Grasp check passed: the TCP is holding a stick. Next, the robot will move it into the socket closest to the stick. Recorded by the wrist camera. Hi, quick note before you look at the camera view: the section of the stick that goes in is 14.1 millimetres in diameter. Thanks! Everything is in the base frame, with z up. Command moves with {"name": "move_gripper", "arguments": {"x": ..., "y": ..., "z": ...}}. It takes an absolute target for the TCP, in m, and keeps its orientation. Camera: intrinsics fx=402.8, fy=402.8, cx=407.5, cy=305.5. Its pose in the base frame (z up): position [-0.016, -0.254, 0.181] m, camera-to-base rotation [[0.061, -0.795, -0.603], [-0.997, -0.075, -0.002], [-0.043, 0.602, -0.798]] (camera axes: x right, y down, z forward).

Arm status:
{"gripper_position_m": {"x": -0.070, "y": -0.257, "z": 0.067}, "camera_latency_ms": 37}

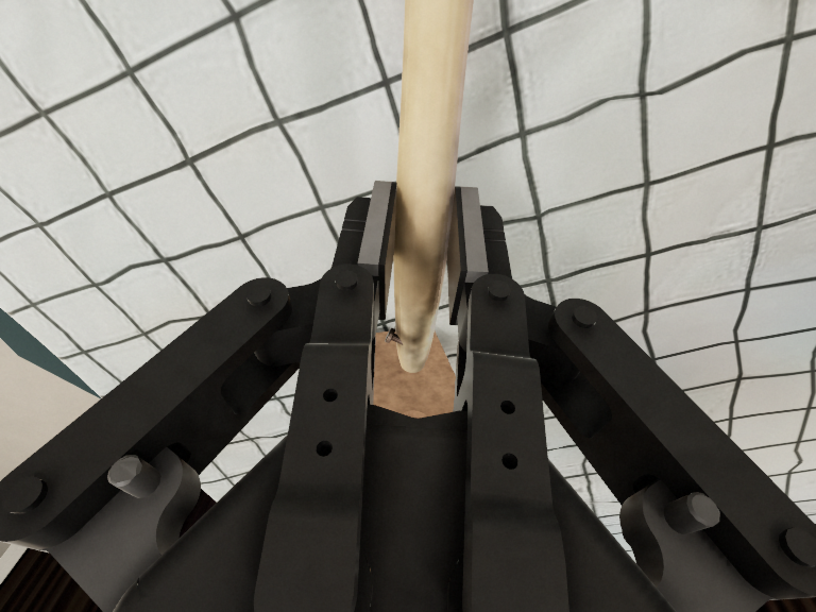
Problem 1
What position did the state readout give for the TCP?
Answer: {"x": -0.070, "y": -0.257, "z": 0.067}
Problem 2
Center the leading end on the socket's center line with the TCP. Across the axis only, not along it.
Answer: {"name": "move_gripper", "arguments": {"x": -0.070, "y": -0.260, "z": 0.076}}
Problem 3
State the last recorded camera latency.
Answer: 37 ms
